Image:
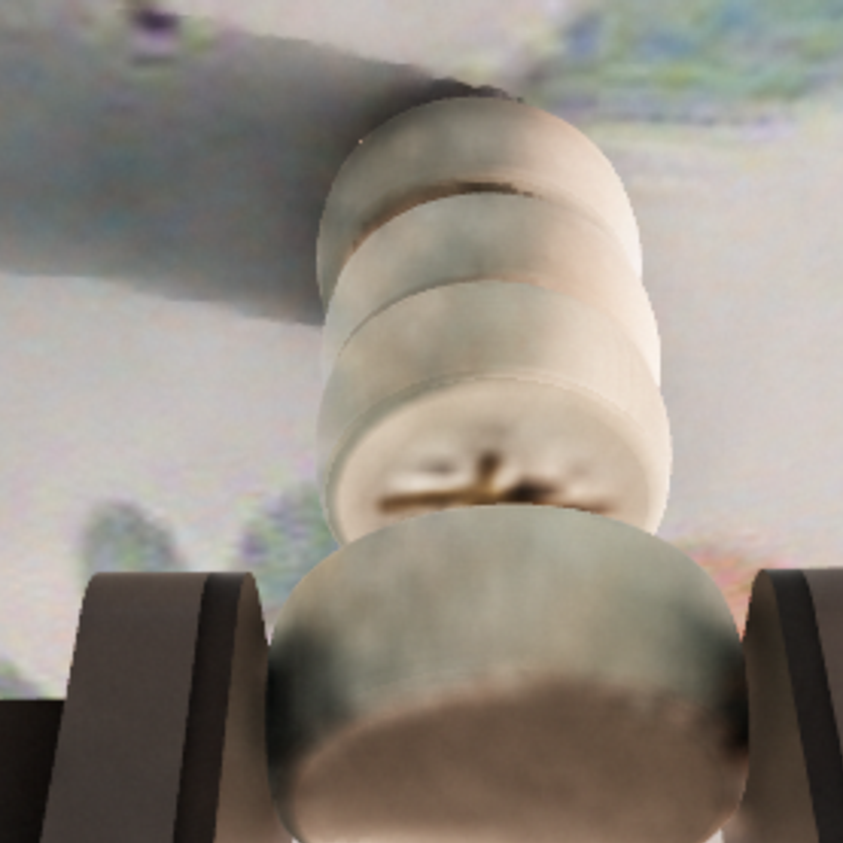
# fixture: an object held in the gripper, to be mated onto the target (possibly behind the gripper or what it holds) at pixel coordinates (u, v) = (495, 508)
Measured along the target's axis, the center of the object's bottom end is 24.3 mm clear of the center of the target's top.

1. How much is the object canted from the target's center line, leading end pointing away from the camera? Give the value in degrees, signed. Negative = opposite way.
-5
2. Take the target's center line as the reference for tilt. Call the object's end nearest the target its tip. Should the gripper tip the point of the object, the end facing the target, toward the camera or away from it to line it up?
Away from it
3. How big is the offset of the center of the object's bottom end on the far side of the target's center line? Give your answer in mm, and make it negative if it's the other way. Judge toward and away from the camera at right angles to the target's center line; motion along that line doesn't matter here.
-16
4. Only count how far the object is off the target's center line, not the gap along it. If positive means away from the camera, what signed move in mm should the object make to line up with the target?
+16 mm
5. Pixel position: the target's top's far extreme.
[499, 621]
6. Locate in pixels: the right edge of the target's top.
[670, 504]
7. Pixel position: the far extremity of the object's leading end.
[509, 752]
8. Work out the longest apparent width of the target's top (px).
347
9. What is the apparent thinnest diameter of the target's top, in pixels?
243
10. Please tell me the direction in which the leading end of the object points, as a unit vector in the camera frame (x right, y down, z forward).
[-0.06, -0.86, 0.51]
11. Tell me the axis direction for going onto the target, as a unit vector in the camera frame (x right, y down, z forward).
[-0.07, -0.81, 0.59]
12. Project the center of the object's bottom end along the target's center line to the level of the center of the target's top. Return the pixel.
[494, 329]
